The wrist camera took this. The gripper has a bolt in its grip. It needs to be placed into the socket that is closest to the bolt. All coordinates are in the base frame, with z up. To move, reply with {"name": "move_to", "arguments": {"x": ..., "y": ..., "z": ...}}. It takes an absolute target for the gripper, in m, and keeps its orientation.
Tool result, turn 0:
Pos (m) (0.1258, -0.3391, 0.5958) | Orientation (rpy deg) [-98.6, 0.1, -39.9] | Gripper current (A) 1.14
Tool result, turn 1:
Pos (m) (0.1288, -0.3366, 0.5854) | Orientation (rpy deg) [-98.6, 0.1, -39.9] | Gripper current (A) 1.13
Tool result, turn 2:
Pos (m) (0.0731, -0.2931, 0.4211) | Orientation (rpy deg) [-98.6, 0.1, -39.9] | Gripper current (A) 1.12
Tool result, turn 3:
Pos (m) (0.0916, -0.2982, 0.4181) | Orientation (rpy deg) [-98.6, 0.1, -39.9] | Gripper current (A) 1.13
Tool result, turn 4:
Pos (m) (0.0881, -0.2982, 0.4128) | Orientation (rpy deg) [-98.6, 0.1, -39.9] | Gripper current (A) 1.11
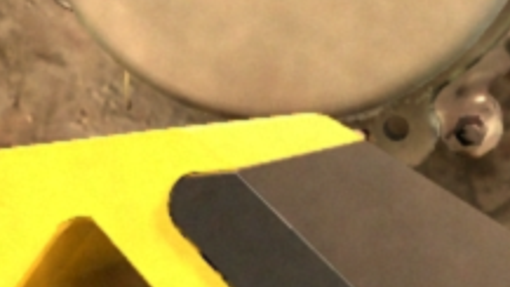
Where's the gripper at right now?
(0.0881, -0.2982, 0.4128)
